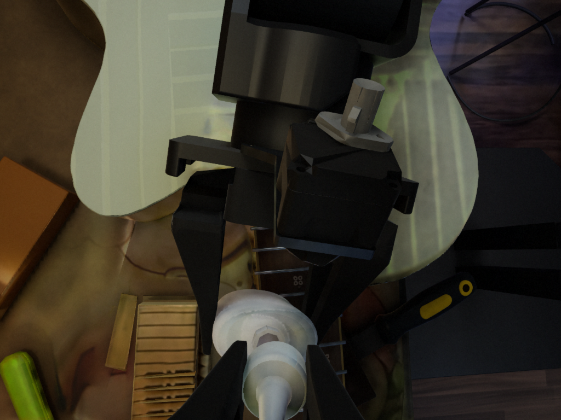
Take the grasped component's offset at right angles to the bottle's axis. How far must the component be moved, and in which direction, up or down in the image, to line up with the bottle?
4.3 mm down
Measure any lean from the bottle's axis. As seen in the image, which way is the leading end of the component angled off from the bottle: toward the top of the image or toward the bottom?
top
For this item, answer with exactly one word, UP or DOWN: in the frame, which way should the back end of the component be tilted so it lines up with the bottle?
UP
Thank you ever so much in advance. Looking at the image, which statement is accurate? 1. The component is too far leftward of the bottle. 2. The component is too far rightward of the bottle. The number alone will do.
1
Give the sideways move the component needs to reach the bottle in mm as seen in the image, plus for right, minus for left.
+3.7 mm
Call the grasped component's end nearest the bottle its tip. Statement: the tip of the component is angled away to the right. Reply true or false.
true
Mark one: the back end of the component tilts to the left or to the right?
left
